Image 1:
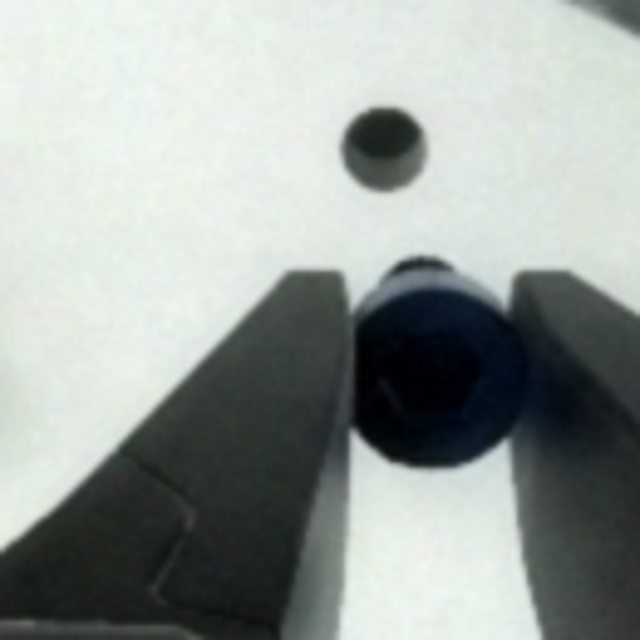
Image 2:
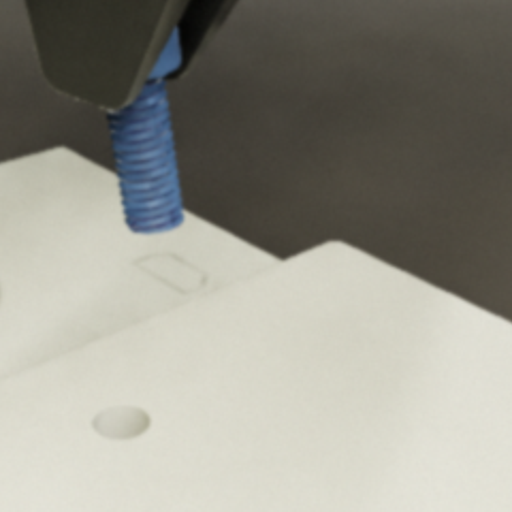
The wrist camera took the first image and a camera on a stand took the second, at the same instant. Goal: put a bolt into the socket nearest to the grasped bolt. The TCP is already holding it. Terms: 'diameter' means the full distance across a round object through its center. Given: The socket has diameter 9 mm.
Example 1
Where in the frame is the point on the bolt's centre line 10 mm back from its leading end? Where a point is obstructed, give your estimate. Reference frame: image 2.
(143,150)

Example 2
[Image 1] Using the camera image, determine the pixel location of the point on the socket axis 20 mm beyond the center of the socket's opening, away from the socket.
(386,198)

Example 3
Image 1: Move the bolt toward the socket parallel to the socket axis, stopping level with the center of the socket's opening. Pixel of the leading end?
(411,198)

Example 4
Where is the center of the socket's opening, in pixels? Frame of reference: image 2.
(121,420)

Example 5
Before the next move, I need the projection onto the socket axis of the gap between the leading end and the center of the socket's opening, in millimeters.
34

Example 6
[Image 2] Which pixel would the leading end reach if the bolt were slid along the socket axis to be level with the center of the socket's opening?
(159,419)

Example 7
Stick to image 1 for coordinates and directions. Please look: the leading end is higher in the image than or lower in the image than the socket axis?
Lower

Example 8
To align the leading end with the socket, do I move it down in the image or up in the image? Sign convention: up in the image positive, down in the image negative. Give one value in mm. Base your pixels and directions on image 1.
5

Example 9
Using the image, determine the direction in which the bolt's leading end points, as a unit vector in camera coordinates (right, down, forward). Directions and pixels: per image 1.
[0.07, -0.13, 0.99]

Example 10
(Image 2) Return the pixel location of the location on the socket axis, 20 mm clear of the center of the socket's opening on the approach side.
(115,312)

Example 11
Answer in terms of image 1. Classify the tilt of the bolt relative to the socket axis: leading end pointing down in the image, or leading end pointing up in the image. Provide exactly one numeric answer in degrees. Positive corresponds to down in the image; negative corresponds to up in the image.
8

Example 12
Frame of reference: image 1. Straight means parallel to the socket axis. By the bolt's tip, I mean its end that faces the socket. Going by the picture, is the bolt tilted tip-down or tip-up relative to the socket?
tip-down

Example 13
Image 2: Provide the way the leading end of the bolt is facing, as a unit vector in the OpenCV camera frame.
[0.11, 0.83, 0.55]

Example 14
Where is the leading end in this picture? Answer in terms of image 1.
(421,302)

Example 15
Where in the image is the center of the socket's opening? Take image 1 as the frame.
(385,149)

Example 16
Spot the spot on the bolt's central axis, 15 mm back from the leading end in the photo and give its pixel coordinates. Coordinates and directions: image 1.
(427,339)

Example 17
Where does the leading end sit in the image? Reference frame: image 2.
(154,222)

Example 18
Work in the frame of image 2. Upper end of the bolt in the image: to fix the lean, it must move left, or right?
right

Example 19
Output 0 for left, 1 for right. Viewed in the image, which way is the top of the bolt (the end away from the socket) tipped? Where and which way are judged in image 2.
0

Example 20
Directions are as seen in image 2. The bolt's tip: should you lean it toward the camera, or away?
away

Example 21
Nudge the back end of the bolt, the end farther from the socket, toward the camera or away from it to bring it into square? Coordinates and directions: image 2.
Toward the camera
